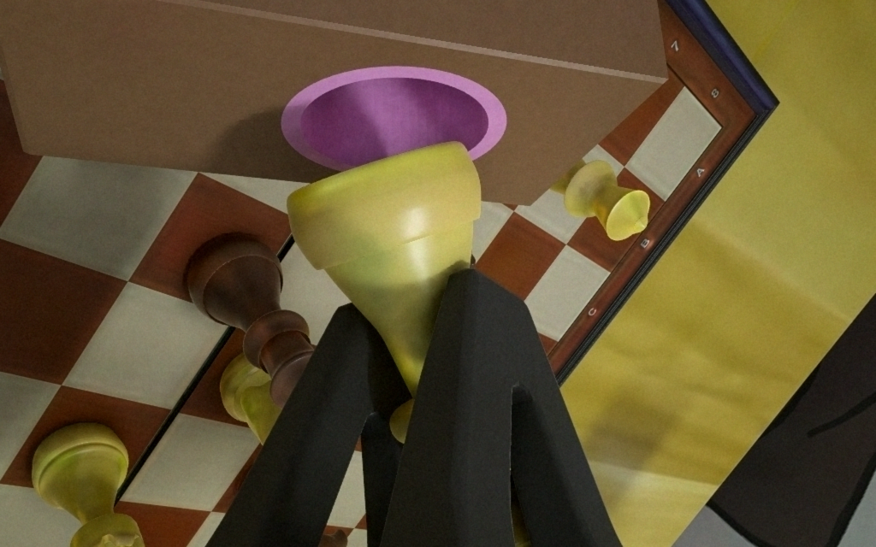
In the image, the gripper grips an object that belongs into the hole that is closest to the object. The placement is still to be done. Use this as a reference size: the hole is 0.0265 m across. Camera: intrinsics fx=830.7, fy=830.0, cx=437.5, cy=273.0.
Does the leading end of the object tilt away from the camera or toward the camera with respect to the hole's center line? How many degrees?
22° toward

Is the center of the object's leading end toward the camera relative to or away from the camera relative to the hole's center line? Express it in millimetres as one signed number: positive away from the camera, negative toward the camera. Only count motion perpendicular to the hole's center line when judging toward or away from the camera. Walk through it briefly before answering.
Leading end at (374, 168), hole at (394, 128)
Gap along the axis ≈ 8.3 mm
Pushed straight in, it lands at (373, 113)
Its miss has a component of 15.0 px toward the camera
Scale that way ≈ 3.57 px/mm
Offset = 15.0 / 3.57 = 4.2 mm
Answer: -4.2

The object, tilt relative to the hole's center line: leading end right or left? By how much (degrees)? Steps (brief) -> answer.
Leading end at (374, 168)
20 mm back along its center line: (420, 311)
If it were straight, that would be at (376, 313)
The difference has a component of 44.4 px right
At about 7.69 px/mm, that's 44.4 / 7.69 = 5.8 mm
Its back end leans asin(5.8 / 20) = 17° that way, so its leading end points left
Answer: 17° left

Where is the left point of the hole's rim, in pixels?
(300, 129)

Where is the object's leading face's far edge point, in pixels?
(366, 178)

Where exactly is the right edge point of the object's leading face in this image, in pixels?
(463, 140)

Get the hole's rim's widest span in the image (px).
189

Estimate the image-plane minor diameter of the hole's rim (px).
92

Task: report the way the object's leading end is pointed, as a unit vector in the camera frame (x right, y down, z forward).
[-0.31, -0.95, -0.07]

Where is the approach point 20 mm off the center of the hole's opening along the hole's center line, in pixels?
(398, 261)

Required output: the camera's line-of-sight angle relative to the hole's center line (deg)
61

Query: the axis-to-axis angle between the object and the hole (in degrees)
27
